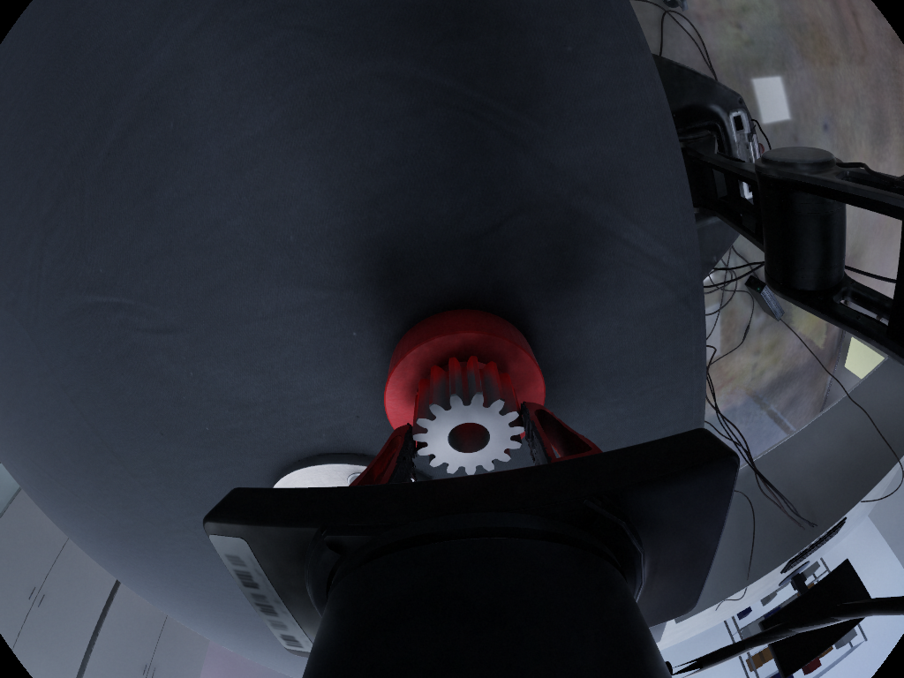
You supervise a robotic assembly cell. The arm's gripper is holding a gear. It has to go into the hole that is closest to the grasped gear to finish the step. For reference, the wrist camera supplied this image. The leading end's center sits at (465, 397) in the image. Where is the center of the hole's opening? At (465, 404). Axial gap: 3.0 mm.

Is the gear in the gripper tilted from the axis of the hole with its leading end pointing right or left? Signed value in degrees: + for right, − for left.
1.0
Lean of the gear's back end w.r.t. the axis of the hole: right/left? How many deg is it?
left, 1.0°
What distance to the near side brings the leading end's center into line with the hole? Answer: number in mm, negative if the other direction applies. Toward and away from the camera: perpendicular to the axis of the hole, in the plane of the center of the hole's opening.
-6.0
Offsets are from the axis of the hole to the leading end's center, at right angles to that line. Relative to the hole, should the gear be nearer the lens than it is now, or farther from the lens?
Farther
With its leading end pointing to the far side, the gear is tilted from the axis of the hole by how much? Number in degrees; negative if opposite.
-0.1
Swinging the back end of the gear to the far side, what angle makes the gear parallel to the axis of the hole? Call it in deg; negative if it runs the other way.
-0.1
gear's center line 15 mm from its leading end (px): (467, 420)
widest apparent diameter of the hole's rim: 102 px
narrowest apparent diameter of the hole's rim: 80 px
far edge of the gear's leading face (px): (469, 434)
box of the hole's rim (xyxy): [414, 361, 516, 441]
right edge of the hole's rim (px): (516, 398)
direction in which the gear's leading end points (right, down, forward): [-0.02, -0.47, 0.88]
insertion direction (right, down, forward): [-0.04, -0.46, 0.89]
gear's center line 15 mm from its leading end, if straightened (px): (468, 420)
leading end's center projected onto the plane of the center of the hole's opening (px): (464, 393)
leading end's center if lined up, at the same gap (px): (466, 408)
